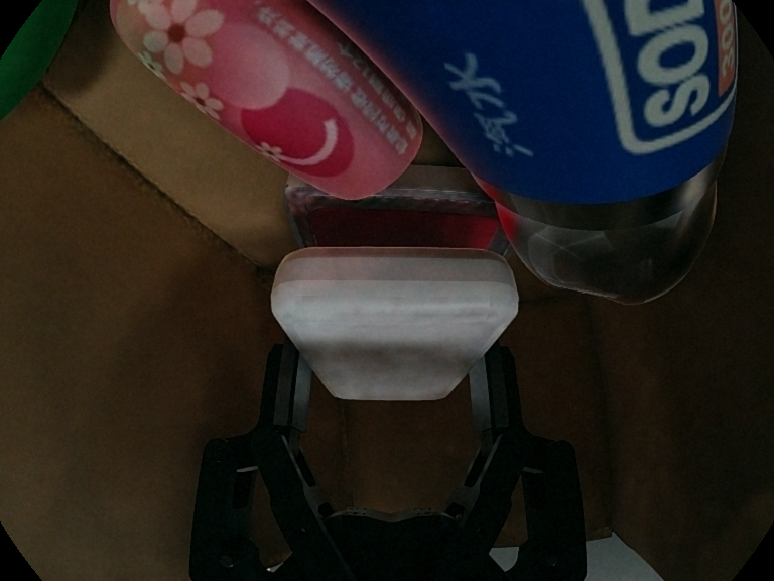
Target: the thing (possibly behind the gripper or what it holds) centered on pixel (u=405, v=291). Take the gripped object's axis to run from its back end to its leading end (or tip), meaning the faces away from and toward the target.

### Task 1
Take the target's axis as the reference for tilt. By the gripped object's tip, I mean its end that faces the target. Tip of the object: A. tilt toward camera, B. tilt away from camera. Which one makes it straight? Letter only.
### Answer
A
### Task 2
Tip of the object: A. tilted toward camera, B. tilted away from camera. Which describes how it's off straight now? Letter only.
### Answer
B
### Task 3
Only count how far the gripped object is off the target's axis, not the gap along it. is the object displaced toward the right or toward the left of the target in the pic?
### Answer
toward the left
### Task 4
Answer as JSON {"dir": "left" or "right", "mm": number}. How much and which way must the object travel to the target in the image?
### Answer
{"dir": "right", "mm": 6.3}
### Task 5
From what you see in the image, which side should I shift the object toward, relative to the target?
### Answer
The right
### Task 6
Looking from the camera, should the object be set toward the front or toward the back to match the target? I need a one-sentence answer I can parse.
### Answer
It should be set toward the back.
